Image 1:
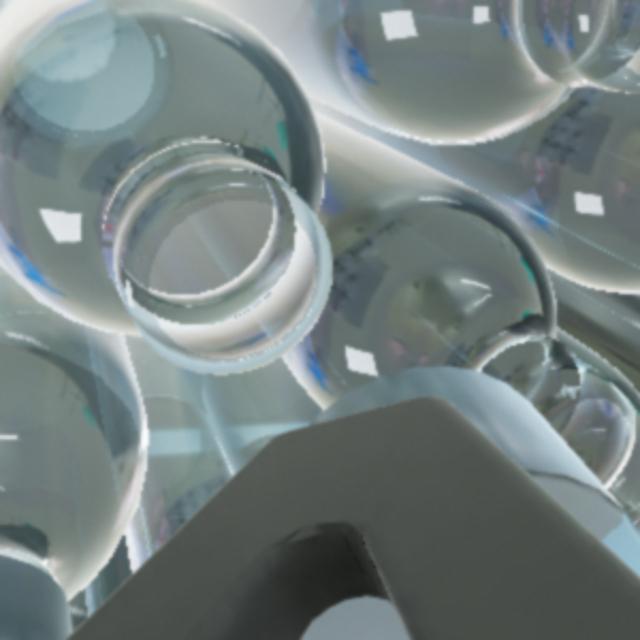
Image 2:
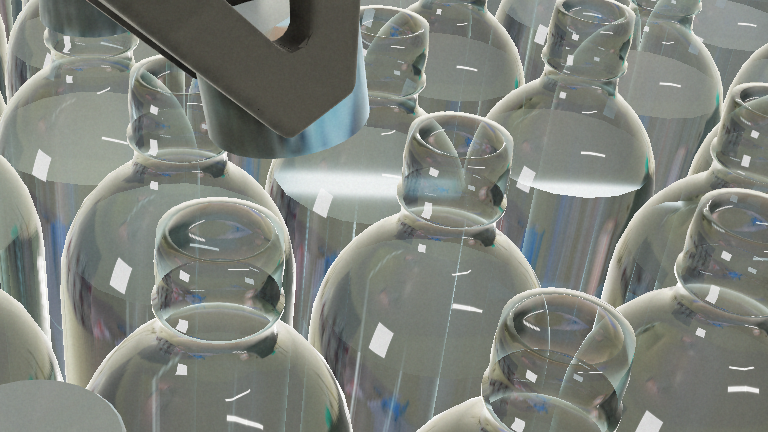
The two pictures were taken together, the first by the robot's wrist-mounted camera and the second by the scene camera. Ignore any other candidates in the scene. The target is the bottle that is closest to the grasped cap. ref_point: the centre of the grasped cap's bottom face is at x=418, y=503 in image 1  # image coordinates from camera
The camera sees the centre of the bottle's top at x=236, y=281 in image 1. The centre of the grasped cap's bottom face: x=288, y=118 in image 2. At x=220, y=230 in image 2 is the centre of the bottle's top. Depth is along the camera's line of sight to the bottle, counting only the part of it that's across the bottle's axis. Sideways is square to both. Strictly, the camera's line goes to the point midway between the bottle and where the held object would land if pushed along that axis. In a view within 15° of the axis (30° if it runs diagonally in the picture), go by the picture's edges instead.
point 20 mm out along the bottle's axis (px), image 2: x=223, y=139
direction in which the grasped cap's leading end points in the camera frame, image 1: [-0.25, -0.28, 0.93]
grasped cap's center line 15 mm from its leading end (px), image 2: x=276, y=37
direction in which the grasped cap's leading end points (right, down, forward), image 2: [0.09, 0.84, 0.54]
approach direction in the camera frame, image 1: [-0.43, -0.31, 0.85]

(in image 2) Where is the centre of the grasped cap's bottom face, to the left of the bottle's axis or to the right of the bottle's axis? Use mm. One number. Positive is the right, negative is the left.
11.3
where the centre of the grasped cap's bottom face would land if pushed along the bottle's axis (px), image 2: x=279, y=262

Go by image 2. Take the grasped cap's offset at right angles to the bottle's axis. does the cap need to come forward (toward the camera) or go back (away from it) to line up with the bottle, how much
back, 9.7 mm

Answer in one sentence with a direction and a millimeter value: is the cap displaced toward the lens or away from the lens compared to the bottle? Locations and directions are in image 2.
It is displaced 9.7 mm toward the lens.
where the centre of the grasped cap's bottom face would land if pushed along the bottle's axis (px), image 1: x=309, y=357
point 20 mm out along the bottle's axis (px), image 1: x=289, y=358

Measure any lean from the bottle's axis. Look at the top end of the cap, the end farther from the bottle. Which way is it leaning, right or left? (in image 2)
Left

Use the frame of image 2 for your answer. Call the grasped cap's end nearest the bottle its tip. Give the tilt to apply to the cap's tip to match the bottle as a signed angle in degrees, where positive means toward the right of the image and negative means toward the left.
-11°
